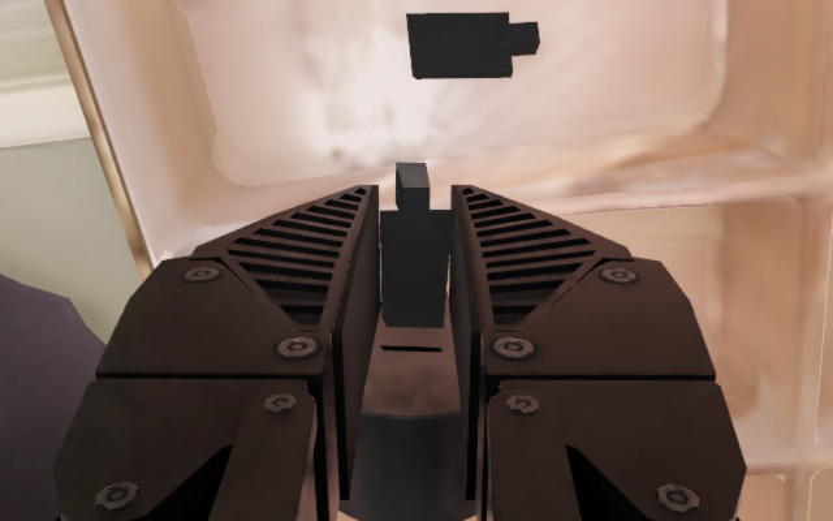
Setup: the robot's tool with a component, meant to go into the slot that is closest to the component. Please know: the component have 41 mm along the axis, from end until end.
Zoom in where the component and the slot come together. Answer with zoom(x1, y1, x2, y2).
zoom(220, 110, 590, 480)
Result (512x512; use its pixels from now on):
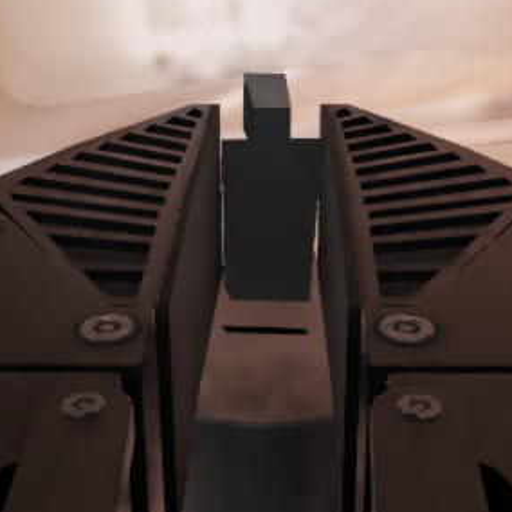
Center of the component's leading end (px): (267, 302)
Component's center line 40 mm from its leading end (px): (270, 86)
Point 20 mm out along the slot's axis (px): (264, 224)
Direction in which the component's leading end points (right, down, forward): [-0.01, 0.80, 0.60]
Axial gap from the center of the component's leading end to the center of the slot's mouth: 8.6 mm
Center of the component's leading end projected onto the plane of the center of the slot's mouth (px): (268, 348)
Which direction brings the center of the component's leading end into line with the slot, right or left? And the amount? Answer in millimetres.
Left, 0.5 mm
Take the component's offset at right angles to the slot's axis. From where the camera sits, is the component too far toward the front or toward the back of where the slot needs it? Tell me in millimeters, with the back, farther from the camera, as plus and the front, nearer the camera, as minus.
-5.6 mm
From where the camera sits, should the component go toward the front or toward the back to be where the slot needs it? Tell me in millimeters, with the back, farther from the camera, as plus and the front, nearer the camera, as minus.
+5.6 mm
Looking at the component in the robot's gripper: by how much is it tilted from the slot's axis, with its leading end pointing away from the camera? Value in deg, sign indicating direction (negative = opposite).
+13
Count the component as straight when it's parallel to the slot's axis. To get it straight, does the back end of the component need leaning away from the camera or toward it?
Away from the camera
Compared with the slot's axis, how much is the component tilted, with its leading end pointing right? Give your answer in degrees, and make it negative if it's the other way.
-1
